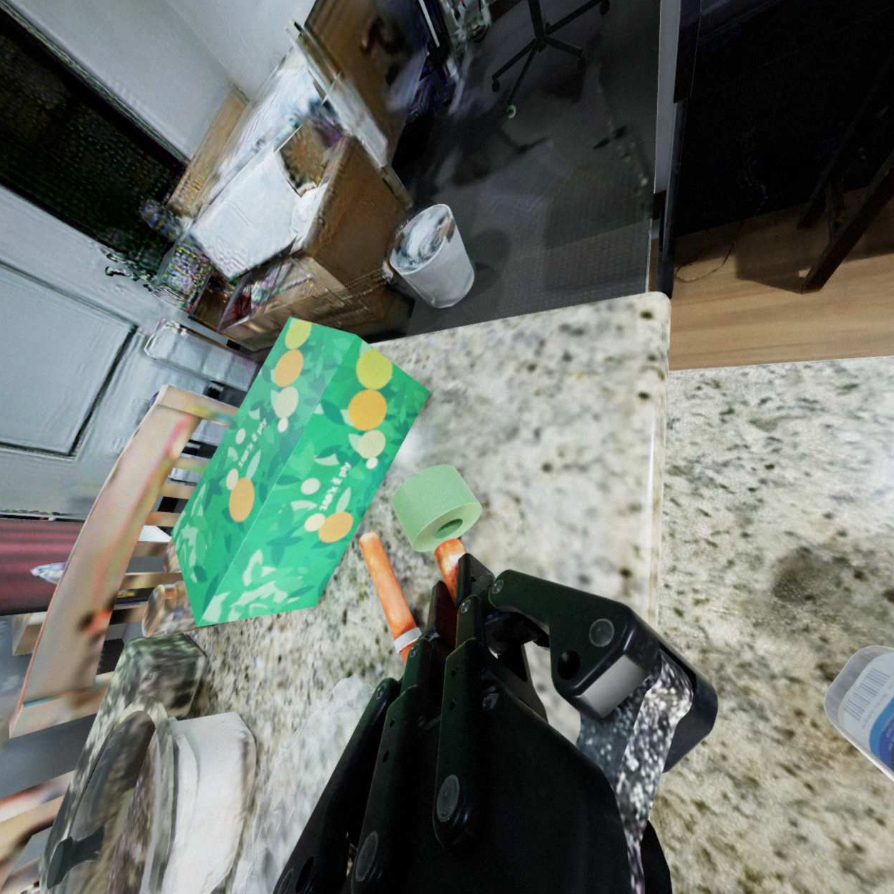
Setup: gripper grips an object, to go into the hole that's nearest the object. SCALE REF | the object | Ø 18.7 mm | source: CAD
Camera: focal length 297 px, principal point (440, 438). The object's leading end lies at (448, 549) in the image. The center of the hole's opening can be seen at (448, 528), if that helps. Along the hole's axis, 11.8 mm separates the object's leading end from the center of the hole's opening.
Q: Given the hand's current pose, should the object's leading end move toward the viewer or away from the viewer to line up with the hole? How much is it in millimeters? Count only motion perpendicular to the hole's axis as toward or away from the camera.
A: 3 mm away
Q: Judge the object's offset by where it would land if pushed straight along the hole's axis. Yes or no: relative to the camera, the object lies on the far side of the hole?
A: No
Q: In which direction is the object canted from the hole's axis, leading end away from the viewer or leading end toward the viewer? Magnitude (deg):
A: 13.8° away
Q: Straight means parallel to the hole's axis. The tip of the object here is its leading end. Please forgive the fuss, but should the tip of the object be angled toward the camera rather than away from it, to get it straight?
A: Yes
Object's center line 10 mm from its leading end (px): (455, 563)
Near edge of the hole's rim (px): (446, 523)
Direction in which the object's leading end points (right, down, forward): [-0.37, -0.55, 0.75]
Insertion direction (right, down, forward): [-0.47, -0.67, 0.57]
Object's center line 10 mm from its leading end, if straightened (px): (456, 564)
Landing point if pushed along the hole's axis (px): (439, 532)
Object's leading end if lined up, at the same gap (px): (458, 545)
